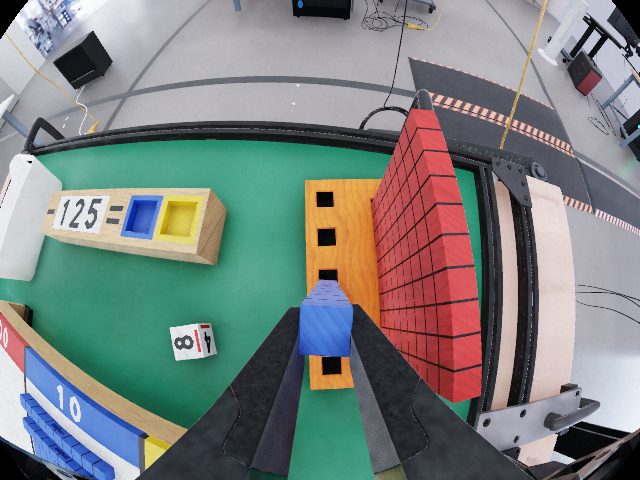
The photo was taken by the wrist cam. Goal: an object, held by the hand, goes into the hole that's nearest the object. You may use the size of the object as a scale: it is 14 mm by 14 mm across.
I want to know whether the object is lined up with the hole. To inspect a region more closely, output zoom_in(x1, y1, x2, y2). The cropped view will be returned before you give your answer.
zoom_in(270, 230, 370, 330)
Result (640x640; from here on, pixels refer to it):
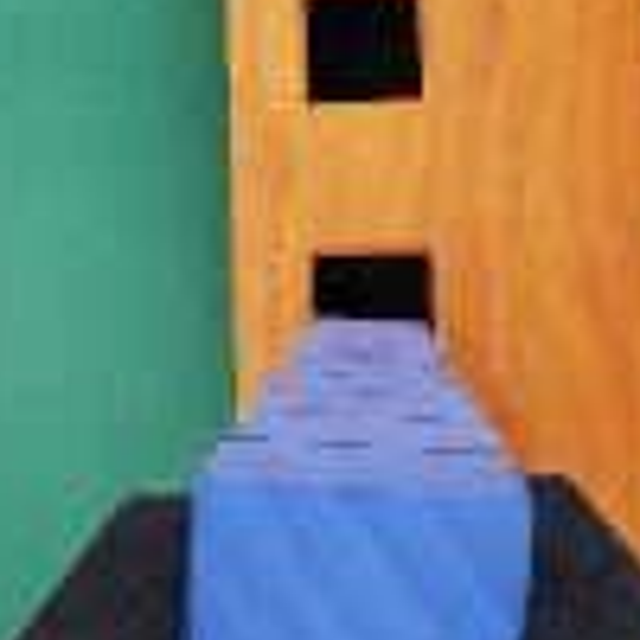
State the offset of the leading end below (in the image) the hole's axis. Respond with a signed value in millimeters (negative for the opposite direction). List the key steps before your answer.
Leading end at (367, 376), hole at (374, 311)
Gap along the axis ≈ 5.0 mm
Pushed straight in, it lands at (366, 380)
Its miss has a component of 68.3 px toward the bottom of the picture
Scale that way ≈ 7.72 px/mm
Offset = 68.3 / 7.72 = 8.8 mm
So: 8.8
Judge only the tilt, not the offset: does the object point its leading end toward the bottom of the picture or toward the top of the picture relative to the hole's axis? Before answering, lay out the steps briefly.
Leading end at (367, 376)
50 mm back along its center line: (365, 419)
If it were straight, that would be at (383, 323)
The difference has a component of 95.2 px toward the bottom of the picture
At about 10.43 px/mm, that's 95.2 / 10.43 = 9.1 mm
Its rear end leans asin(9.1 / 50) = 10° that way, so its leading end points toward the top of the picture
So: up
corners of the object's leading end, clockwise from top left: (314, 317), (426, 323), (420, 434), (308, 428)
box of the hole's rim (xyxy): [309, 247, 441, 377]
